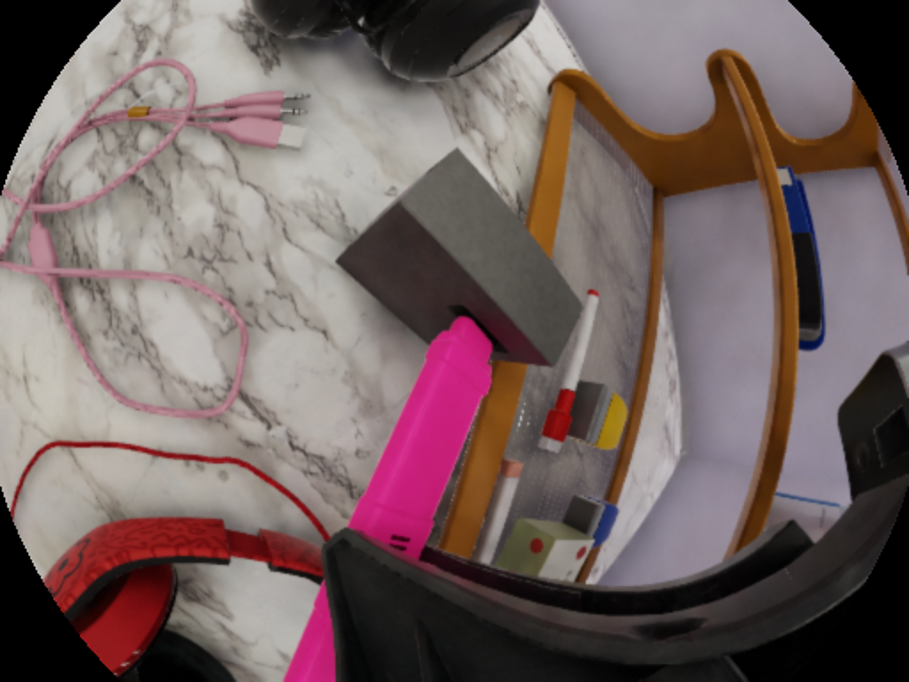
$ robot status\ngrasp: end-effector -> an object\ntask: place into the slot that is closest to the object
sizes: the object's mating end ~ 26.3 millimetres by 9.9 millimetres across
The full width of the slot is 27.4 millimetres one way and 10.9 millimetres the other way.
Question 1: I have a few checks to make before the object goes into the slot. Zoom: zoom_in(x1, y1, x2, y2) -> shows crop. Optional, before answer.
zoom_in(260, 240, 600, 580)
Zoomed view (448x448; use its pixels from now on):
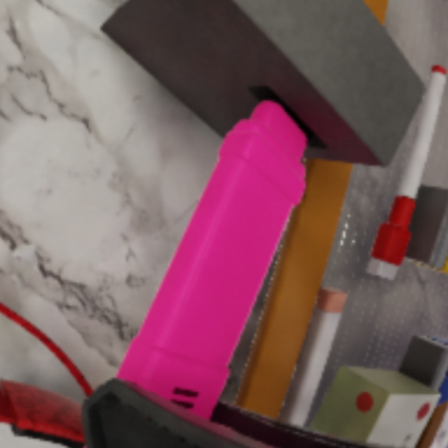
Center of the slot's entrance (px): (288, 118)
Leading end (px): (285, 118)
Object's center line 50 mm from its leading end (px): (209, 294)
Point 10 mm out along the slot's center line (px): (269, 147)
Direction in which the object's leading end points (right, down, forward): [0.37, -0.83, 0.41]
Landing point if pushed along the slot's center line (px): (288, 113)
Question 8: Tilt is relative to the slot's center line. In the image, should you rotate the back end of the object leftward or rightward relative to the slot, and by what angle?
Leftward, 9°
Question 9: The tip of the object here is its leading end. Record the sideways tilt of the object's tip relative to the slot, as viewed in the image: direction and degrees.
Left, 9°
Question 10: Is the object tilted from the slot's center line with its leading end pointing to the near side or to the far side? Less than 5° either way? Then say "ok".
Far side
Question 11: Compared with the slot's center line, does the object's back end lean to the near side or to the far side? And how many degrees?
Near side, 7°
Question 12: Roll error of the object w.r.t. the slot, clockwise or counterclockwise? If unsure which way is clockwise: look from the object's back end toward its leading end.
Clockwise
